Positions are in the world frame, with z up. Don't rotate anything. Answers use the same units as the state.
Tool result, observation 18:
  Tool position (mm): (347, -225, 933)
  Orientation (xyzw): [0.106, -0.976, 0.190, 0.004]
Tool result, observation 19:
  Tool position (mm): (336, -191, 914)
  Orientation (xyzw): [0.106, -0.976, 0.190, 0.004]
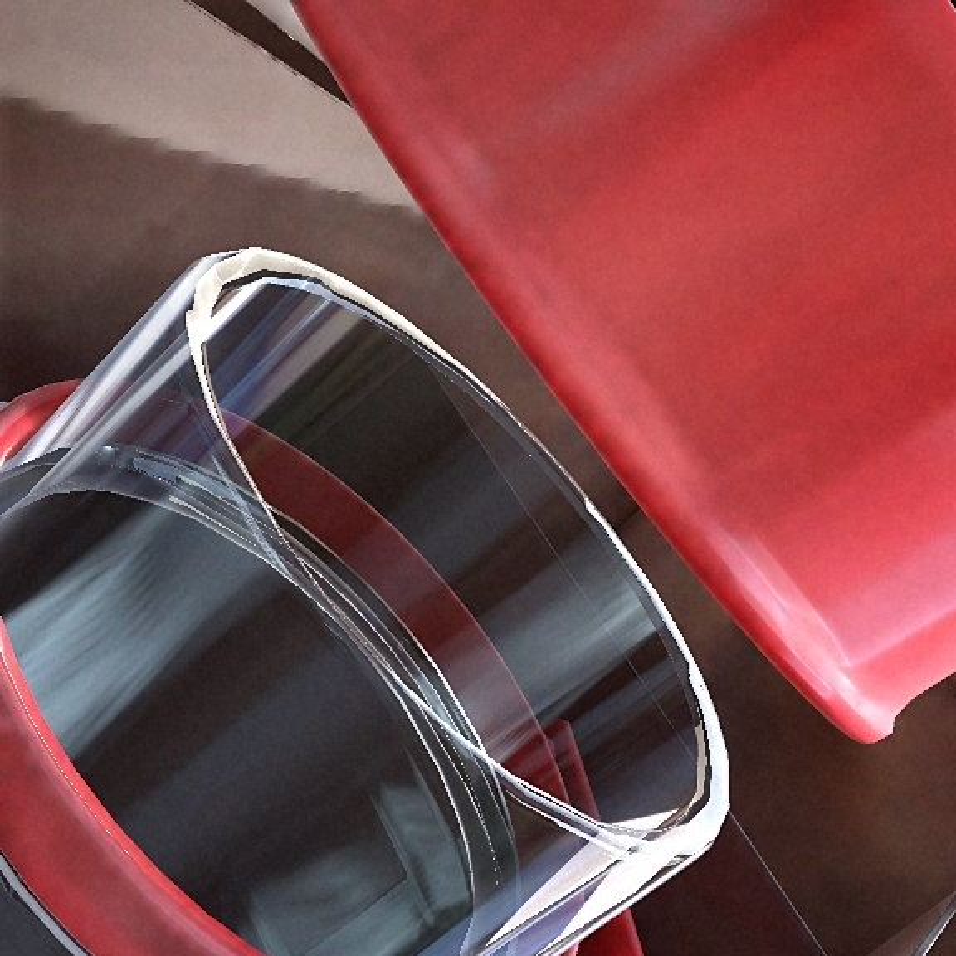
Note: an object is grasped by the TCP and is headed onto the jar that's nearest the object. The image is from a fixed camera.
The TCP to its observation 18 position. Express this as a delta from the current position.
(11, -34, 19)

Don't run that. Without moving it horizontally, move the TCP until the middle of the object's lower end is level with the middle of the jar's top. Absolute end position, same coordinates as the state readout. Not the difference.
(336, -191, 886)

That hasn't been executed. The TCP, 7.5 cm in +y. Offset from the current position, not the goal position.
(0, 75, 0)
